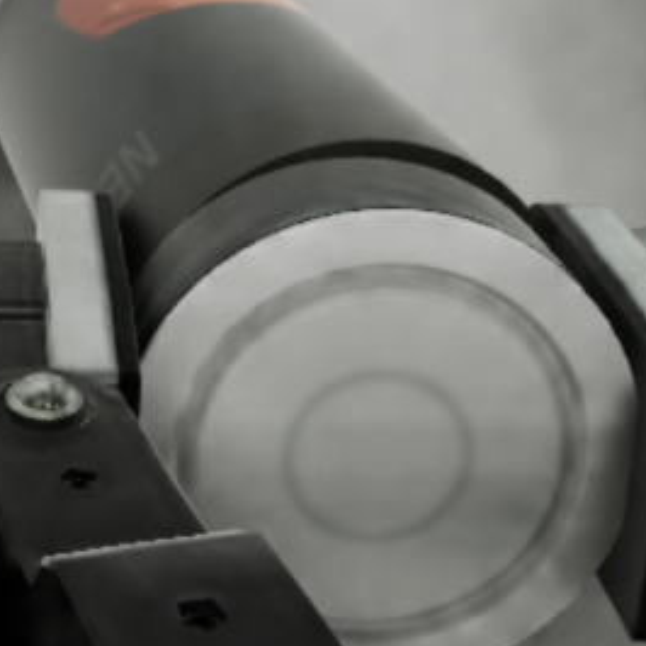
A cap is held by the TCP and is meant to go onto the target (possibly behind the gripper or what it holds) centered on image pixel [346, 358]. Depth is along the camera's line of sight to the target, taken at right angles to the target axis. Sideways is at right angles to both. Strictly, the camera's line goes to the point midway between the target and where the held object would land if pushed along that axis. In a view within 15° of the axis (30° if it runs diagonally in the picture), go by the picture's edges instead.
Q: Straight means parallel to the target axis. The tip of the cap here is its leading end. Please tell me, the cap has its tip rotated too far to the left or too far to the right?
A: Too far to the right.
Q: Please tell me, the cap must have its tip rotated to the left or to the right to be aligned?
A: To the left.
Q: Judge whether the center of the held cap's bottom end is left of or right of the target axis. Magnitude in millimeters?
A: 2 mm left
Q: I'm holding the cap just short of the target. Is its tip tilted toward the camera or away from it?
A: Away from the camera.
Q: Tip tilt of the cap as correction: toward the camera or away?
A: As correction, the tip should be tilted 6° toward the camera.
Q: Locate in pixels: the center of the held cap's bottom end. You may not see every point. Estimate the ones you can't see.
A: (343, 385)
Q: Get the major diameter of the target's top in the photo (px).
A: 467
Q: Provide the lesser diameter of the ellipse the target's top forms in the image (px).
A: 405
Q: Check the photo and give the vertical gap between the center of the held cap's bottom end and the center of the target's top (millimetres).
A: 4
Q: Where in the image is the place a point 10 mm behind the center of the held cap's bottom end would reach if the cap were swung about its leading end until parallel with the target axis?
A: (385, 445)
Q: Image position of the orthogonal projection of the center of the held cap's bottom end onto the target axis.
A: (363, 381)
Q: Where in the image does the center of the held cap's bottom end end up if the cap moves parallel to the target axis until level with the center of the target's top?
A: (327, 362)
